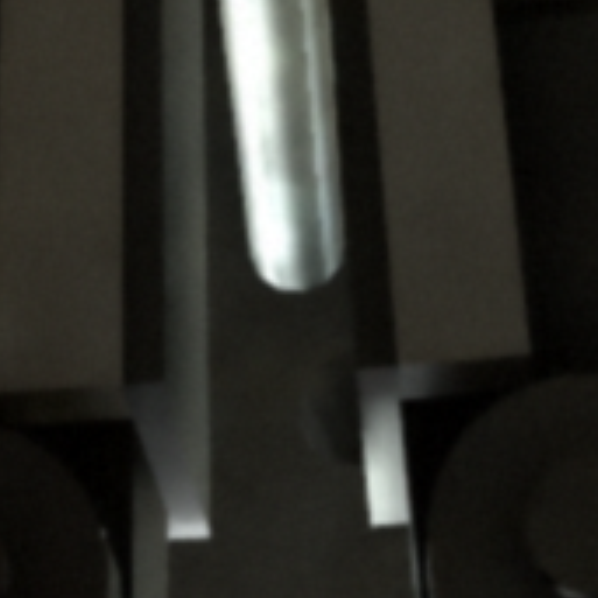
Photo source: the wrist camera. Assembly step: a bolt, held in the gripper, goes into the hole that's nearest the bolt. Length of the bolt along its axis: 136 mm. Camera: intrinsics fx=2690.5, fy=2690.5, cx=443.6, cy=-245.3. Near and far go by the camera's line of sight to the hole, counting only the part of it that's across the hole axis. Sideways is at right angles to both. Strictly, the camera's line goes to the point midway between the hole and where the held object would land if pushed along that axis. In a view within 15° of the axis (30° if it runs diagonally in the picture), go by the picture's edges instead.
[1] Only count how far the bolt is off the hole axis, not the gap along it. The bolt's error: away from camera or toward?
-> Away from the camera.
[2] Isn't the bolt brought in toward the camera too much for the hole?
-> No
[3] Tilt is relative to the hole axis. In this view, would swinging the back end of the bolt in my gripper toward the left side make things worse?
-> No
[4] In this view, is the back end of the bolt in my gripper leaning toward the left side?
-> No
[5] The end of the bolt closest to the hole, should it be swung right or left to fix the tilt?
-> It should be swung right.
